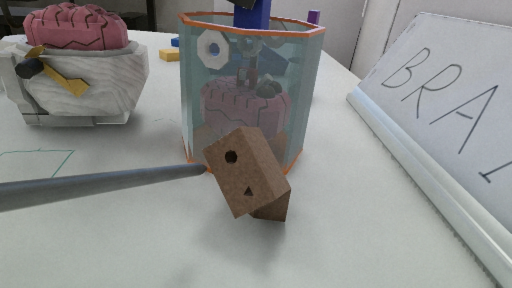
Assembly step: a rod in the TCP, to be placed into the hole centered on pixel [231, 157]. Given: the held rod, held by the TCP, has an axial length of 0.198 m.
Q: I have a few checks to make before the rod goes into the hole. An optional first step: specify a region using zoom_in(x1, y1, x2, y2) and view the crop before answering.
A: zoom_in(140, 110, 240, 210)
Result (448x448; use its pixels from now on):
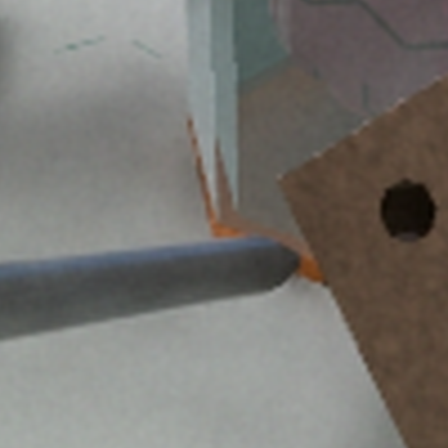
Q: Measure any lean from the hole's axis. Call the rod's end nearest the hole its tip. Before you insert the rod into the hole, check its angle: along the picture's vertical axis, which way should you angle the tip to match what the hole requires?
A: Up
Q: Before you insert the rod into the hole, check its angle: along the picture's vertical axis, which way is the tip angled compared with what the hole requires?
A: Down
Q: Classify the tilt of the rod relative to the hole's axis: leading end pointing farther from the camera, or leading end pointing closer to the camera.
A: Farther
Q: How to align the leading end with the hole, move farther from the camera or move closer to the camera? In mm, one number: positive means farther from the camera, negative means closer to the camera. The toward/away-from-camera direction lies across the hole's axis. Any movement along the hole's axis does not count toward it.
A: -11
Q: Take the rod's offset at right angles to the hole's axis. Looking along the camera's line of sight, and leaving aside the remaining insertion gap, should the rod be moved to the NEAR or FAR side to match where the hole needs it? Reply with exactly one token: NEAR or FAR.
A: NEAR
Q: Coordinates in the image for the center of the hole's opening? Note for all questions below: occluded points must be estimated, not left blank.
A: (407, 211)
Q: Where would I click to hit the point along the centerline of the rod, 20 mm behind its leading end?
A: (190, 275)
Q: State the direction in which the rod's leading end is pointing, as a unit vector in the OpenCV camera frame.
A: [0.34, 0.00, 0.94]
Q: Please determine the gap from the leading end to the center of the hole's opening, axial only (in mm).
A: 9
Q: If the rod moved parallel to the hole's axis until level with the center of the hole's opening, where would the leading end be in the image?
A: (333, 252)
